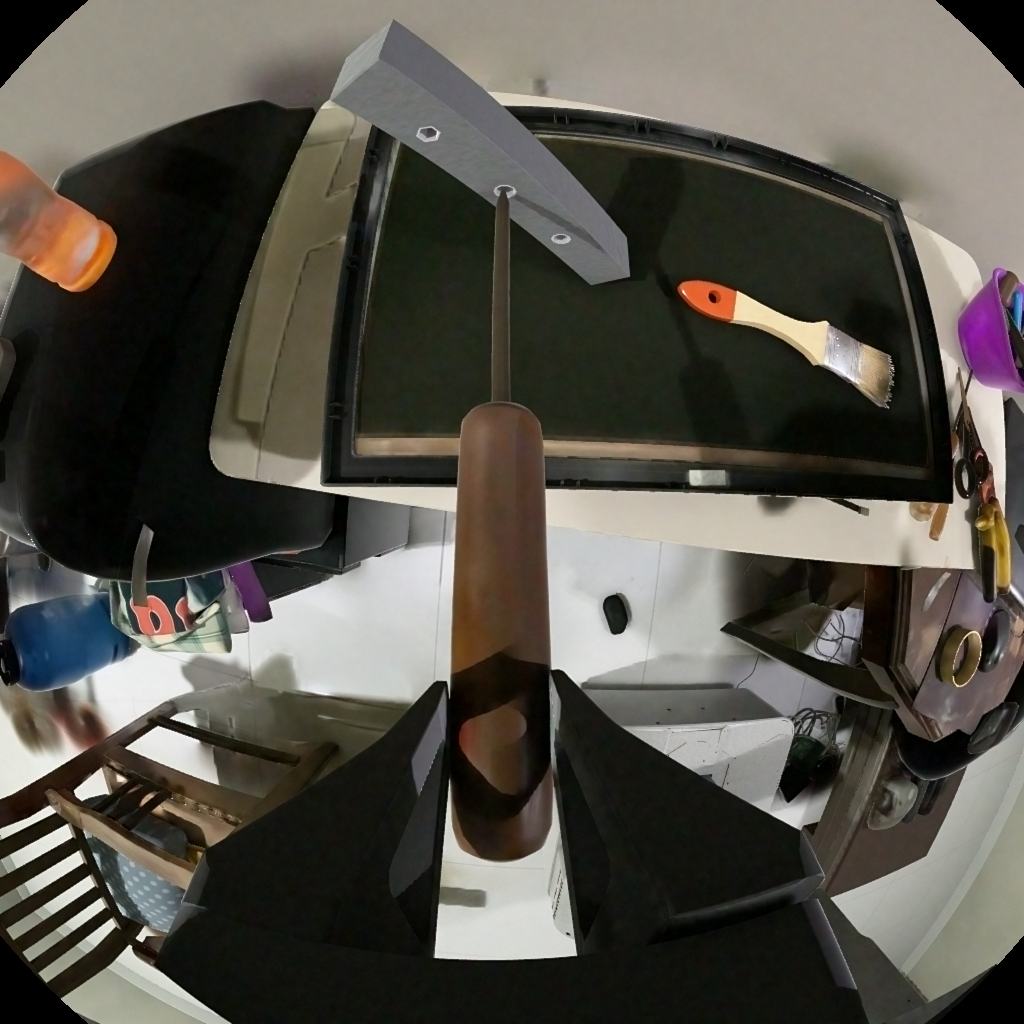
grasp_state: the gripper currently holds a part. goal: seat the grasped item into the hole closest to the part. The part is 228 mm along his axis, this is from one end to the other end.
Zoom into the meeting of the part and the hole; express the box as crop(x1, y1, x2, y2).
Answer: crop(450, 170, 550, 270)
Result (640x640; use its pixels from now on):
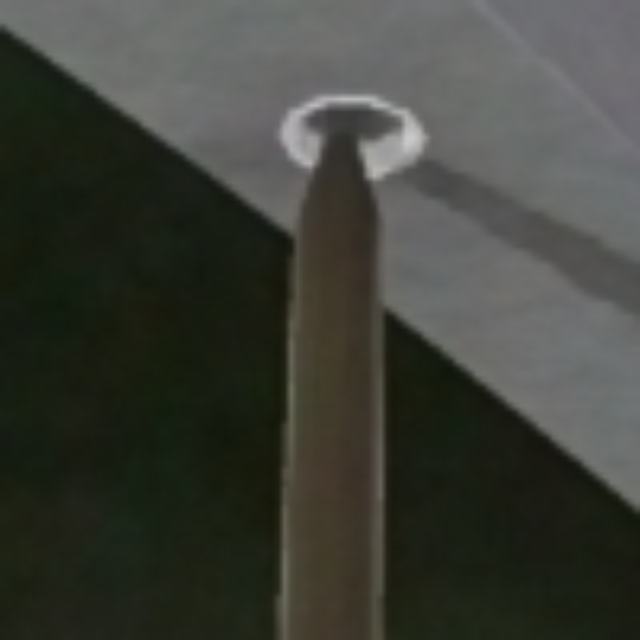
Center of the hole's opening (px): (352, 137)
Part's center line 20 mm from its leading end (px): (337, 325)
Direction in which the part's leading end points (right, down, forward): [0.00, -0.97, 0.26]
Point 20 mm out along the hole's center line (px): (343, 369)
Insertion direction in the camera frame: [0.02, -1.00, 0.00]
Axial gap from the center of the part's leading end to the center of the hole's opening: 2.0 mm
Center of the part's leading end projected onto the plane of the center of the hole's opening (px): (341, 123)
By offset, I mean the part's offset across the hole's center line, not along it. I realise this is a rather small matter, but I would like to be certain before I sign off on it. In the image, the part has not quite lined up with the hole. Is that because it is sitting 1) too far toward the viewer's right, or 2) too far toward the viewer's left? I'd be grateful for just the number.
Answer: 2
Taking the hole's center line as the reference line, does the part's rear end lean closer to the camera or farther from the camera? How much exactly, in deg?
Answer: 15° closer
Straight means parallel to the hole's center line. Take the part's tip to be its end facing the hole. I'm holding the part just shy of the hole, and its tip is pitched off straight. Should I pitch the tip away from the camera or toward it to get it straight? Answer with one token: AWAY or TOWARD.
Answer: TOWARD
